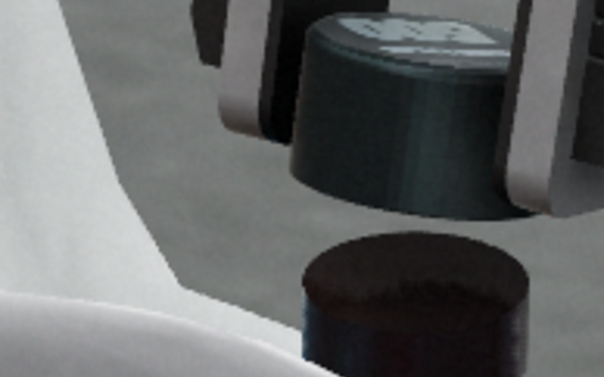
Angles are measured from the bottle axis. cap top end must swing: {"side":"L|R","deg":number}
{"side":"L","deg":7}
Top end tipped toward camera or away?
away
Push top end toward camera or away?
toward
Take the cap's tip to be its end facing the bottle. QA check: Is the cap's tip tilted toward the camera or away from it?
The tip is tilted 12° toward the camera.
